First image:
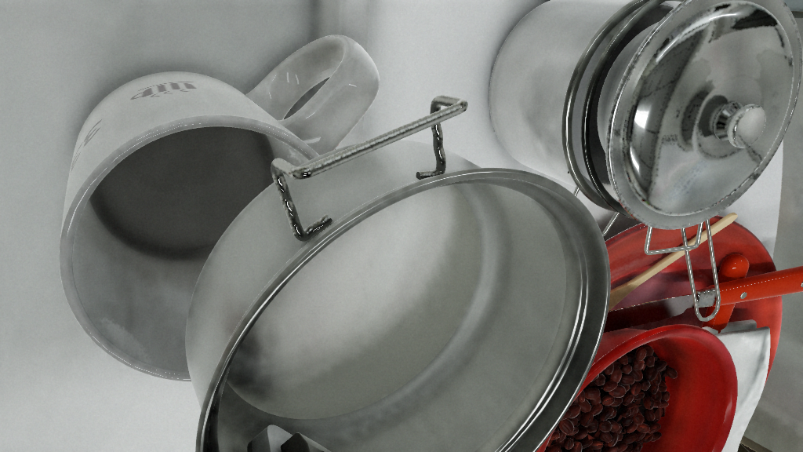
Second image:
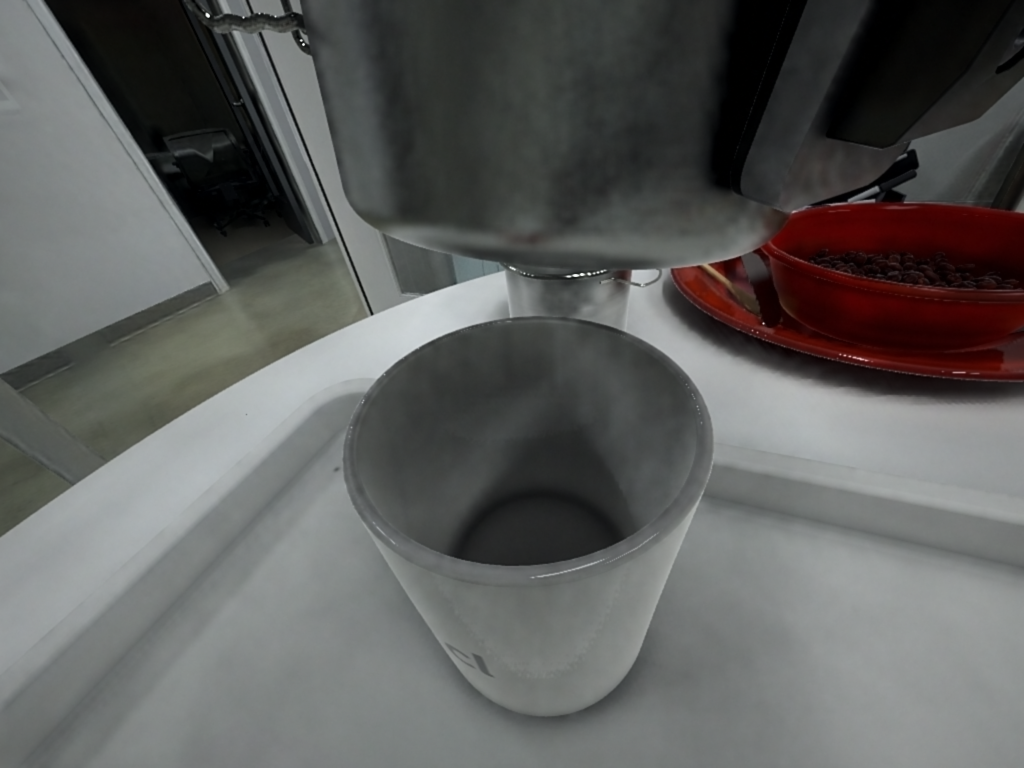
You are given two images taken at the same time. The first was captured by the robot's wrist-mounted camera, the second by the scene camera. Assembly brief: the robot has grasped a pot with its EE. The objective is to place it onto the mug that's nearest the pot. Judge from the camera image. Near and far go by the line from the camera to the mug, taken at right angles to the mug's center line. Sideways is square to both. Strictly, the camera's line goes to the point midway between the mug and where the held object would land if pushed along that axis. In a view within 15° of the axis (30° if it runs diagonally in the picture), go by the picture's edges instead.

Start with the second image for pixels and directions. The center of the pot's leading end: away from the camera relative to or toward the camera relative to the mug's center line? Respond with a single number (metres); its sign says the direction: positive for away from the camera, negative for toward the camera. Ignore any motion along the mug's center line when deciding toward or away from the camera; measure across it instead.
0.0285

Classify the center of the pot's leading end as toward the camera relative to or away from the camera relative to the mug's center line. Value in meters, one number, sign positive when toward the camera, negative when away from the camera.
-0.0285

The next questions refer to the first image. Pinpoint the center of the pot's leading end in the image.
x=358, y=297

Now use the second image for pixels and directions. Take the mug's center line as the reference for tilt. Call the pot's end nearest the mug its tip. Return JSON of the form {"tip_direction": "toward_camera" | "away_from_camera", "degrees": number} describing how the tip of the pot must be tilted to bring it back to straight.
{"tip_direction": "away_from_camera", "degrees": 4.5}

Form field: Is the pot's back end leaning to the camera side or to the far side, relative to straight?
The back end leans 4.5° to the far side.

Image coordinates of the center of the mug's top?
x=519, y=399

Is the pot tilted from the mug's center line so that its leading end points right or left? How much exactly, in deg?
Left, 8.2°

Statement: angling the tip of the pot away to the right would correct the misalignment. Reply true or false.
true

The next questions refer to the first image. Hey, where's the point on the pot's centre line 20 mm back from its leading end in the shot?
x=396, y=341

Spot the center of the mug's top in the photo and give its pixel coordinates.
x=220, y=259

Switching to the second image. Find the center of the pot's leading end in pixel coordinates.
x=555, y=215

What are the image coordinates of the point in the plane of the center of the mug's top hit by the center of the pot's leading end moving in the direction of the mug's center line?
x=558, y=330

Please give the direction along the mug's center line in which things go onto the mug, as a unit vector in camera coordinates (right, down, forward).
[0.11, 0.76, 0.64]

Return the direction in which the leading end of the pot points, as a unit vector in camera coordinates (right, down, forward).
[-0.04, 0.81, 0.58]

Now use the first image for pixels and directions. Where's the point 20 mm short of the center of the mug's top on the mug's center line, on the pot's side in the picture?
x=231, y=290

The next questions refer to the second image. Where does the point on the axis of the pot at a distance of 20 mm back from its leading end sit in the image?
x=565, y=108

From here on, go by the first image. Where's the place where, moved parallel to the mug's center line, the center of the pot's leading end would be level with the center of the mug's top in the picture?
x=324, y=252

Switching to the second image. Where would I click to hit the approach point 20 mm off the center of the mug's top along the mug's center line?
x=510, y=323

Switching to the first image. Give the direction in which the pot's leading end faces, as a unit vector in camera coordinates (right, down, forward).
[-0.50, -0.43, 0.76]
